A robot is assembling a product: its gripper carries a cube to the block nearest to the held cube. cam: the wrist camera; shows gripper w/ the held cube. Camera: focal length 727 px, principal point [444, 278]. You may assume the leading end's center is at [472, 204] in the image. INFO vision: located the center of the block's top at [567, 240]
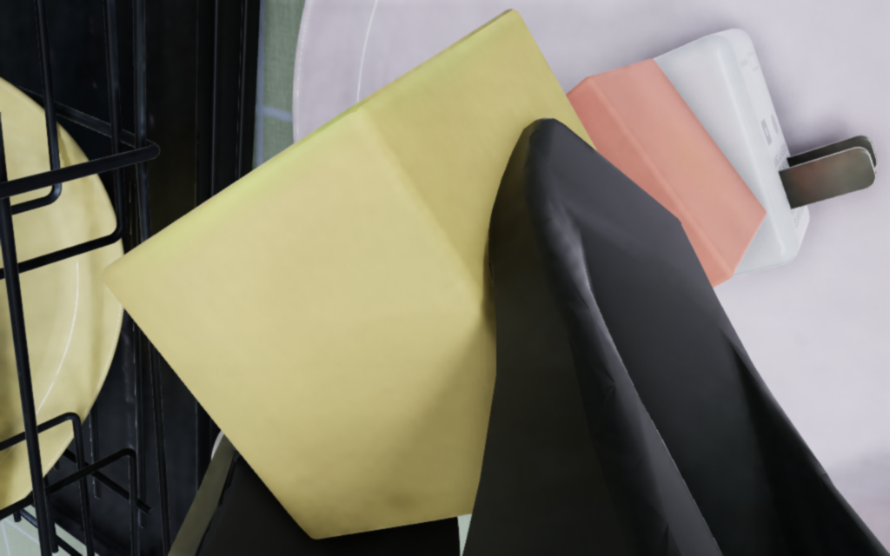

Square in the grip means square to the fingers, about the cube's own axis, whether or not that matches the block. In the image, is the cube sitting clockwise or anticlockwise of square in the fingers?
clockwise

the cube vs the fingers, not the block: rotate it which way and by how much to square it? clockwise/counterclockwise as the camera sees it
counterclockwise, 11°

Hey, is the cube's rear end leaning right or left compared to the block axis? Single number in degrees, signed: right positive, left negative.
7

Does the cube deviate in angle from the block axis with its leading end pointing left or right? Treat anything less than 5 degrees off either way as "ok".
Left

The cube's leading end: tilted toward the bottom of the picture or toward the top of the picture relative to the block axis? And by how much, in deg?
9 degrees up

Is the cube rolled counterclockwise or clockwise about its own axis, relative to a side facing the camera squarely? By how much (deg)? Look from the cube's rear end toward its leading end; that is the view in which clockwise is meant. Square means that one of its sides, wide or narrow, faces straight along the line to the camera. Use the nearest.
20 degrees clockwise

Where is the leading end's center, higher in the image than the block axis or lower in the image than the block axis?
Higher

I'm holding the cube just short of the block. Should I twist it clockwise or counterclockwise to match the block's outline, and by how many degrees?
Counterclockwise, 11 degrees.

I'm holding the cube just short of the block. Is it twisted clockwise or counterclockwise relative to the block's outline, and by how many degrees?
Clockwise, 11 degrees.

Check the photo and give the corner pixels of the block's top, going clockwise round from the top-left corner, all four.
[428, 209], [587, 73], [736, 276], [549, 379]

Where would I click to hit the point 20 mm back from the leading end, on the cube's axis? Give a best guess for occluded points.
[401, 286]

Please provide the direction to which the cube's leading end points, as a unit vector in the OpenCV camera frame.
[0.38, -0.48, 0.79]

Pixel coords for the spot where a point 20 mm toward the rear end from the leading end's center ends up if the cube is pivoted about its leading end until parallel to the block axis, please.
[378, 254]

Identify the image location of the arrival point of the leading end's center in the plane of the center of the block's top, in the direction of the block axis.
[555, 161]
